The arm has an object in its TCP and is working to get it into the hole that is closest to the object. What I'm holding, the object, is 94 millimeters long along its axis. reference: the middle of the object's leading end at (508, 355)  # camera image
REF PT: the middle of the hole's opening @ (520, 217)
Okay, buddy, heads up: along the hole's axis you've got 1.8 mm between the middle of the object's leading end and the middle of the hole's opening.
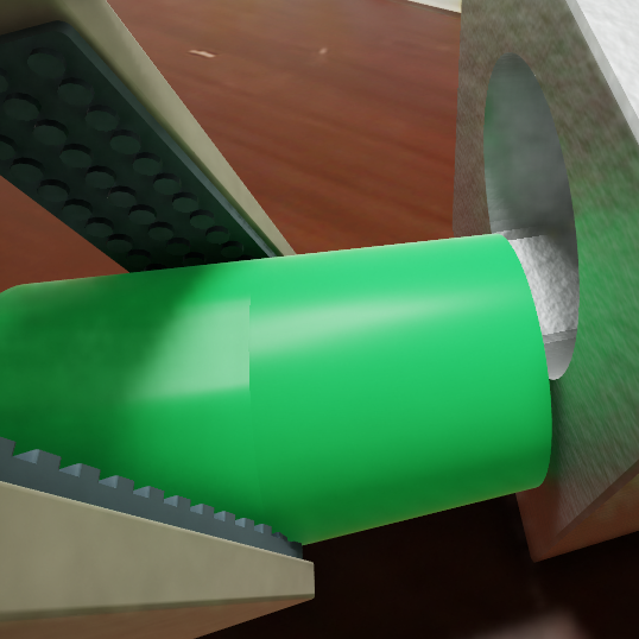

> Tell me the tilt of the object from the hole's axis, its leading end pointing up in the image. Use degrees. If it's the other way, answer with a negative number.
-2
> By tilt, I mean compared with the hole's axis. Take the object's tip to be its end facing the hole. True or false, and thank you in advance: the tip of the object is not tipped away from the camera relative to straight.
False
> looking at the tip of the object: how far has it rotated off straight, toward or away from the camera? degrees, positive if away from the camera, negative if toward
+3°
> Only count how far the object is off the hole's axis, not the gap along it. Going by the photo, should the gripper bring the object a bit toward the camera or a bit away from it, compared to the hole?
A bit toward the camera, 17.3 mm.
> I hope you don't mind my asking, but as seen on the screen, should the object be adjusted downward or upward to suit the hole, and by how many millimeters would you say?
Upward, 21.0 mm
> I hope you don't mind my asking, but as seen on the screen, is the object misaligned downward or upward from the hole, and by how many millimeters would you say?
Downward, 21.0 mm
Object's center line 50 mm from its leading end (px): (178, 412)
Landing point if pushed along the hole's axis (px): (519, 353)
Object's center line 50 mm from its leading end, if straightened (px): (184, 422)
